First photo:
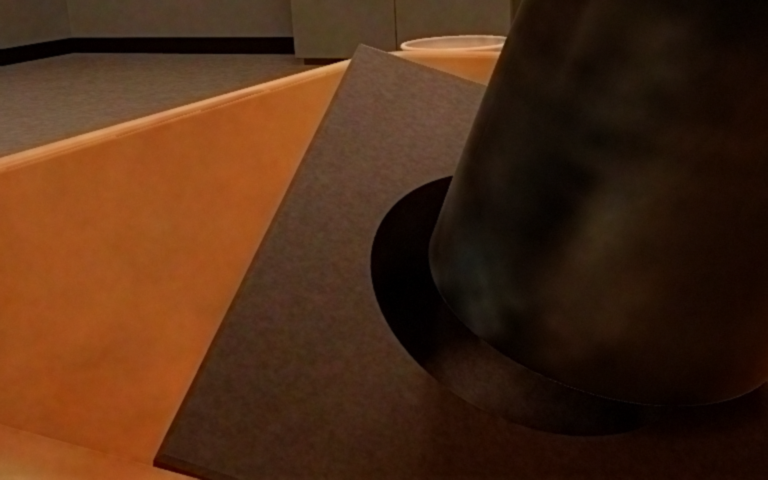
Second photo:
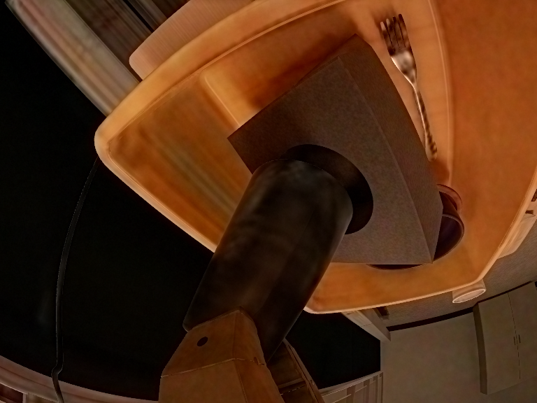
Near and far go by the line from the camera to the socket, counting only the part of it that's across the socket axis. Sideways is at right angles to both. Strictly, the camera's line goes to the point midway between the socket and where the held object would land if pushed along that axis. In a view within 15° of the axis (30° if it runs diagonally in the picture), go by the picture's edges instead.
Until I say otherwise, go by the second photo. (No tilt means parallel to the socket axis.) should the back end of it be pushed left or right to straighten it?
left
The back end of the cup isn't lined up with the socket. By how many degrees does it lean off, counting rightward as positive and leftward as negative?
+13°
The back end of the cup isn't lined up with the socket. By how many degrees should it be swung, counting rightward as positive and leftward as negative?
-13°
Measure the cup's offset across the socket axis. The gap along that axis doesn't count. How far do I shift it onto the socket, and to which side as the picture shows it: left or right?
7.6 mm to the right
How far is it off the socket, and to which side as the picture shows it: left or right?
7.6 mm to the left
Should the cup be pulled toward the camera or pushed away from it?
pulled
